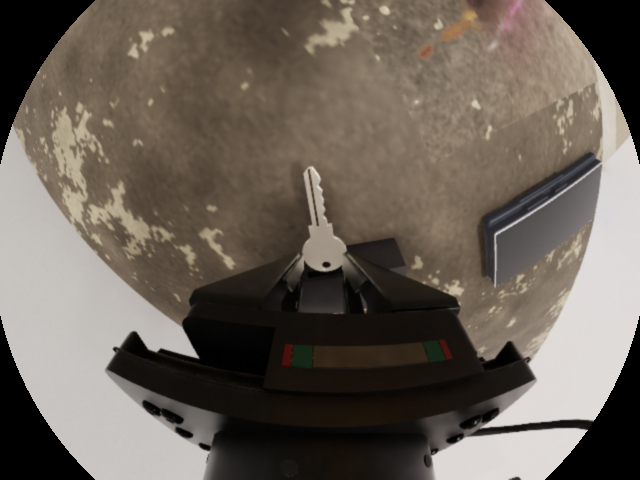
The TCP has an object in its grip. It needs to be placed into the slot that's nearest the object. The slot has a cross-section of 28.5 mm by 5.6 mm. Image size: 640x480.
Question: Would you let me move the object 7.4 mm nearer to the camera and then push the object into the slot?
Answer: No. That move goes the wrong way. Tilt the object's rear end 4.0 deg to the left and 5.7 deg nearer to the camera, pivoting on its leading end. Move the object 7.4 mm further from the camera. Then slide it straight in.
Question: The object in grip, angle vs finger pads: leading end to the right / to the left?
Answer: Right
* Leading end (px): [327, 270]
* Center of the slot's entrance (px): [328, 272]
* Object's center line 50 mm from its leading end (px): [313, 189]
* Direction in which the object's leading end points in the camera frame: [0.15, 0.86, 0.49]
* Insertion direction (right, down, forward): [0.20, 0.79, 0.58]
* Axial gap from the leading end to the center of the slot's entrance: 8.2 mm
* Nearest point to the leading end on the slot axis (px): [325, 262]
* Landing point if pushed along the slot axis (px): [330, 280]
